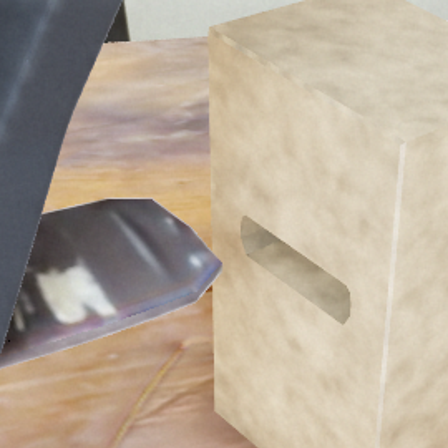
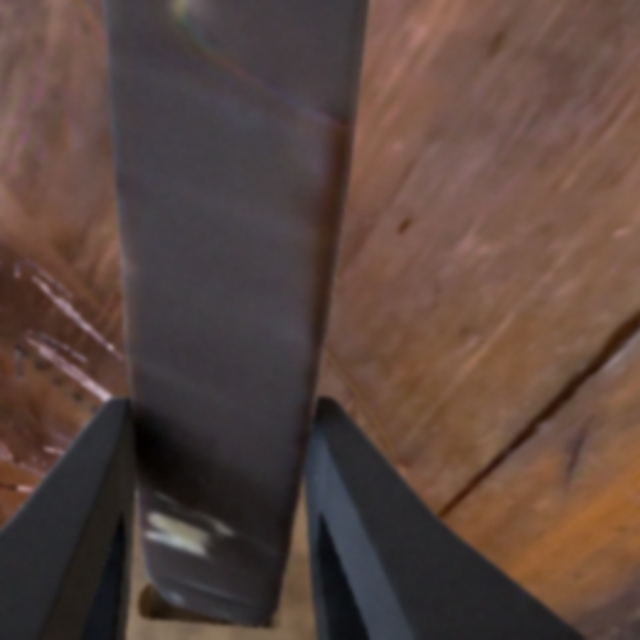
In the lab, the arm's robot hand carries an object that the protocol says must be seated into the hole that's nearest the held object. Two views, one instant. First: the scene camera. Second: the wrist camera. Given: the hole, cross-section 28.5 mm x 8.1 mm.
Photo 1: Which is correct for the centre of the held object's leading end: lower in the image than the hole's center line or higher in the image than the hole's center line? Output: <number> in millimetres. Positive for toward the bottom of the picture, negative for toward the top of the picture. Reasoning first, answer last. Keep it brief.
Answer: Leading end at [197, 240], hole at [293, 269]
Gap along the axis ≈ 18.7 mm
Pushed straight in, it lands at [294, 201]
Its miss has a component of 62.3 px toward the top of the picture
Scale that way ≈ 6.2 px/mm
Offset = 62.3 / 6.2 = 10.0 mm
Answer: -10.0
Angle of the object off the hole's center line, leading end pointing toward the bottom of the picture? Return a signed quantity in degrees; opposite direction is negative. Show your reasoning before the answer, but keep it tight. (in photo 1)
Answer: Leading end at [197, 240]
20 mm back along its center line: [80, 273]
If it were straight, that would be at [81, 286]
The difference has a component of 12.1 px toward the top of the picture
At about 7.19 px/mm, that's 12.1 / 7.19 = 1.7 mm
Its rear end leans asin(1.7 / 20) = 5° that way, so its leading end points toward the bottom of the picture
Answer: 5
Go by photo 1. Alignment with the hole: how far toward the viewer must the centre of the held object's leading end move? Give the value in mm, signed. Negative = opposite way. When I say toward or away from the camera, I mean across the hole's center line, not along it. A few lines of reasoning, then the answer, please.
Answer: Photo 1: leading end at [197, 240], hole at [293, 269]
Photo 2: leading end at [208, 609], hole at [210, 604]
Let g be the gap along the axis, d the offset away from photo 1's camera, and s the offset downward in photo 1
s ≈ -10.0 mm
In photo 1 it looks 11.3 mm out along the axis: 0.85 g + 0.53 d + 0.02 s = 11.3
In photo 2 it looks -0.2 mm across the axis (right is positive): 0.79 d - 0.62 s = -0.2
Solving: g = 18.6 mm, d = -8.1 mm
Answer: -8.1
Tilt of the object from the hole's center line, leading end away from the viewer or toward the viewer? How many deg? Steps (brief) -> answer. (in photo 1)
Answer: If it were straight, the object would be seen about 61° from end-on
It's seen about 57° from end-on
Its rear end leans 61 - 57 = 4° toward the viewer, so its leading end points away from the viewer
Answer: Away, 4 deg
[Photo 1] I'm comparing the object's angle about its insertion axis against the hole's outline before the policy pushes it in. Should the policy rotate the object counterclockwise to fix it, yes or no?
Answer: Yes.
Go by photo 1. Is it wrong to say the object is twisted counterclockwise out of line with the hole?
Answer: Yes
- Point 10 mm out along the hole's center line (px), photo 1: [245, 290]
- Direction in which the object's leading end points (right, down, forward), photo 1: [0.70, -0.28, 0.66]
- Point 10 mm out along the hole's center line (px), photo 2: [211, 574]
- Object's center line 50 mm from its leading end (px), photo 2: [213, 427]
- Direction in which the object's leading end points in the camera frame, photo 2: [-0.01, 0.74, 0.67]
